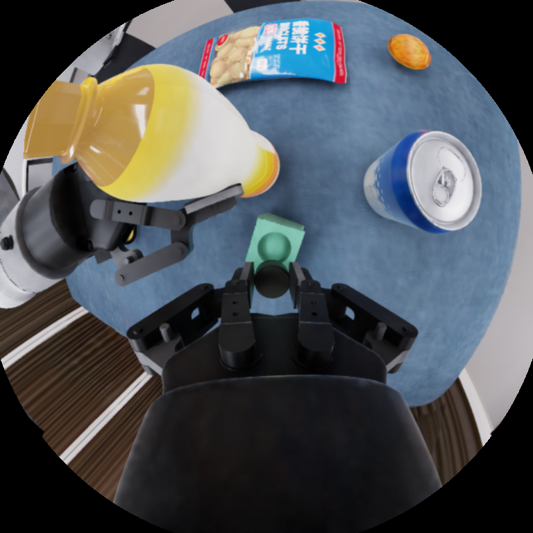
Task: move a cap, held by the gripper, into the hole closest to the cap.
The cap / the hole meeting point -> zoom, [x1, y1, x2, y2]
[230, 180, 350, 300]
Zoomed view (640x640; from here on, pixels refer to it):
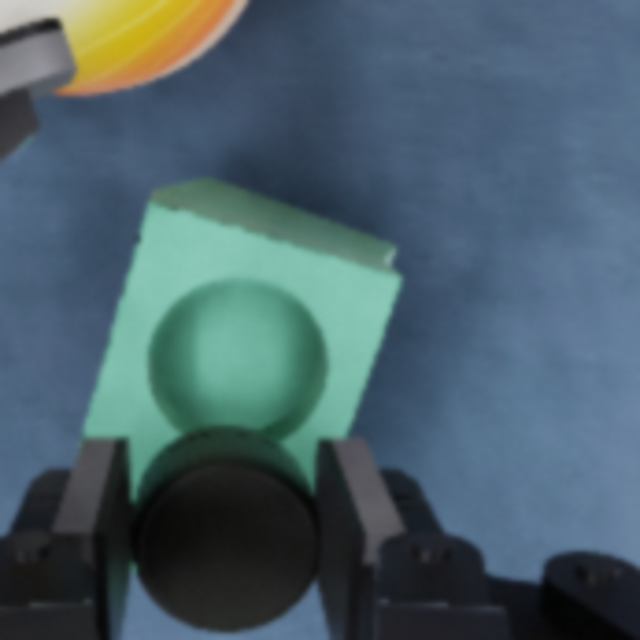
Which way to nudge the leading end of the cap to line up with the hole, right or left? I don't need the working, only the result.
right
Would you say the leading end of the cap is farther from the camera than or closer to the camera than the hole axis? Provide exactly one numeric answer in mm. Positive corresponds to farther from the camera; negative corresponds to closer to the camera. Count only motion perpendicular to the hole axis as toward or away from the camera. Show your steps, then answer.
Leading end at (223, 508), hole at (238, 367)
Gap along the axis ≈ 14.3 mm
Pushed straight in, it lands at (220, 476)
Its miss has a component of 106.7 px farther from the camera
Scale that way ≈ 5.48 px/mm
Offset = 106.7 / 5.48 = 19.5 mm
Answer: 19.5
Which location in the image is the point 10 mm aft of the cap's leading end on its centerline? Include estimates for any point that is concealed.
(226, 533)
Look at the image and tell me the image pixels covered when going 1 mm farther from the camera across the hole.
5.7
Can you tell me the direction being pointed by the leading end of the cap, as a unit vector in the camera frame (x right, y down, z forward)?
[-0.02, -0.35, 0.94]
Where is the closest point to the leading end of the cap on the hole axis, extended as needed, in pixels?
(242, 391)
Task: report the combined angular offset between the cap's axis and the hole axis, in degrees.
1
